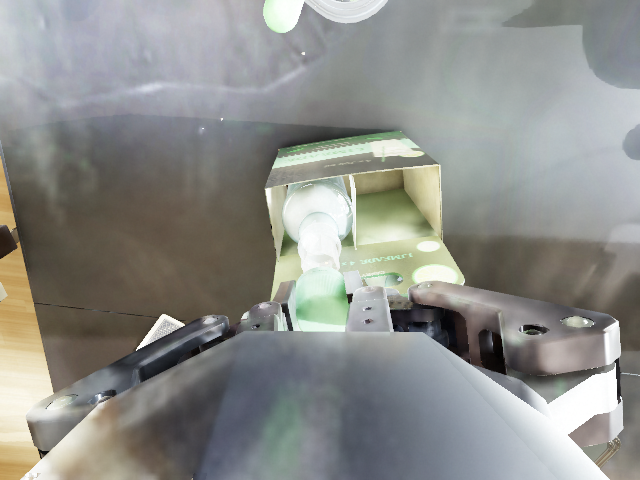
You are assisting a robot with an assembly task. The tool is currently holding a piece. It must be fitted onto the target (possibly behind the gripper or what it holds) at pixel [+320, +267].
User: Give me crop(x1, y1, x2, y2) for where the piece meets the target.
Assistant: crop(260, 230, 370, 340)
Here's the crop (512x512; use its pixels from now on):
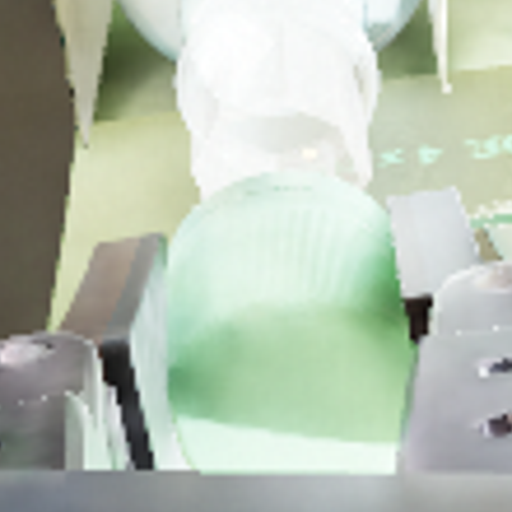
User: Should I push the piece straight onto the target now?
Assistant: Yes. It's lined up and straight, so guide it straight on.
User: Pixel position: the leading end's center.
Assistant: (285, 270)
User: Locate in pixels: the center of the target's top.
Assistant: (281, 173)
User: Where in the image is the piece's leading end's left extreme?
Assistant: (166, 278)
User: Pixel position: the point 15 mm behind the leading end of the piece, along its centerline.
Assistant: (293, 360)
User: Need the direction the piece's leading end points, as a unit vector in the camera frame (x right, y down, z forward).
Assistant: [-0.05, -0.46, 0.89]
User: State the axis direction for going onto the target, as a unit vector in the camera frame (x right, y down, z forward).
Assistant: [-0.03, -0.46, 0.89]
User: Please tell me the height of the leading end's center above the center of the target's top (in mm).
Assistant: 19.1
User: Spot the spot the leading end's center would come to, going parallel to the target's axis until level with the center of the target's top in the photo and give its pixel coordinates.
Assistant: (280, 174)
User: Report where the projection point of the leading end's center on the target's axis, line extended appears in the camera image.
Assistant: (286, 269)
